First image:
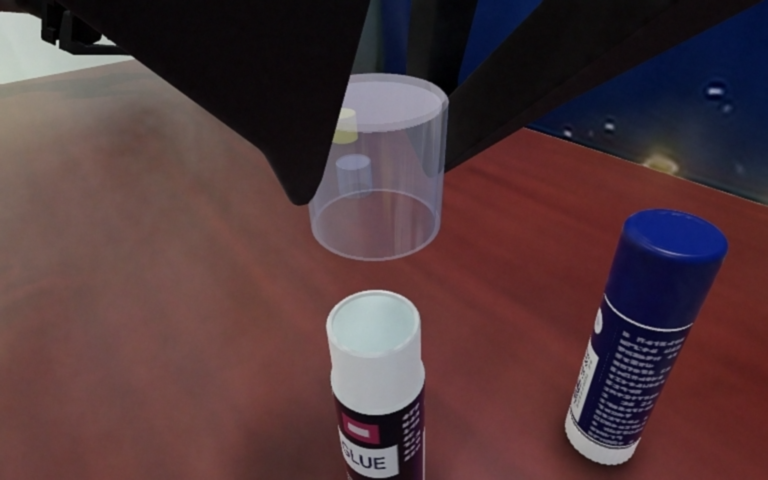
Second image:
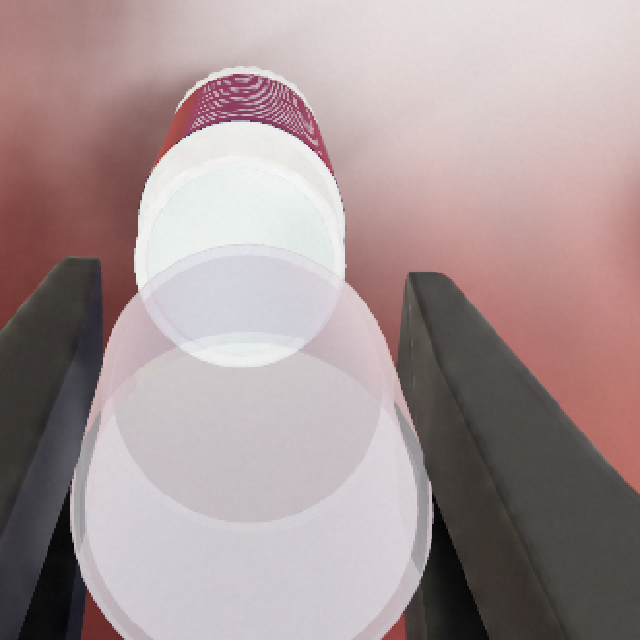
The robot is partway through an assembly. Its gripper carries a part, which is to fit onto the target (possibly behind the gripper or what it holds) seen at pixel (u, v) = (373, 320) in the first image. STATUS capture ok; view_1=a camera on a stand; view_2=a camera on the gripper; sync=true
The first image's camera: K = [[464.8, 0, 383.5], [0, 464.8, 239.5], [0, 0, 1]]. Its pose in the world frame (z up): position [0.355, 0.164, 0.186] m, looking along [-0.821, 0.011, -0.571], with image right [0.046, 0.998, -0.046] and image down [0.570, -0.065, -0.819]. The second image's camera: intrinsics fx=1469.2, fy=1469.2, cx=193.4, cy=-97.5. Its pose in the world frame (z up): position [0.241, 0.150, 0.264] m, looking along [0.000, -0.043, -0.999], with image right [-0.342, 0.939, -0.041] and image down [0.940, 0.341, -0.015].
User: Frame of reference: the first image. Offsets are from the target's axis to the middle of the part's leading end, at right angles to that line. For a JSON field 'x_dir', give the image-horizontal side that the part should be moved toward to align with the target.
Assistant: left
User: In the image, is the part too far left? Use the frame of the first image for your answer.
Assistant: No
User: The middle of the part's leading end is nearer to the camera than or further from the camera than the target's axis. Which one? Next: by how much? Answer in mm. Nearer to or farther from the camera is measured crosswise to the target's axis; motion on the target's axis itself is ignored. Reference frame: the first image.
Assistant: nearer, 3 mm
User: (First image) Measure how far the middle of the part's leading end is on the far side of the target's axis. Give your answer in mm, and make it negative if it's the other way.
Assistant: -3
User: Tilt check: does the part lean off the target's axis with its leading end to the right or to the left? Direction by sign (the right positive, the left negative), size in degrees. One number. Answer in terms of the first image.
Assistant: -1.6
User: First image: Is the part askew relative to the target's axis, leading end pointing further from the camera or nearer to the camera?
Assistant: further
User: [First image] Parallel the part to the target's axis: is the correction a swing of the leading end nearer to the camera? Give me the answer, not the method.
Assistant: yes
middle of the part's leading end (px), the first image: (375, 221)
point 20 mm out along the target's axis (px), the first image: (367, 252)
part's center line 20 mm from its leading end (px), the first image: (372, 123)
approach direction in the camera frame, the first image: [0.05, 0.82, 0.57]
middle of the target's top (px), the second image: (239, 262)
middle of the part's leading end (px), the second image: (247, 389)
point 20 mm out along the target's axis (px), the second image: (237, 311)
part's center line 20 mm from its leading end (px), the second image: (250, 487)
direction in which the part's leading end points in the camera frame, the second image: [0.02, -0.02, 1.00]
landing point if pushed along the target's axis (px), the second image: (248, 299)
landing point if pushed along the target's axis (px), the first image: (383, 329)
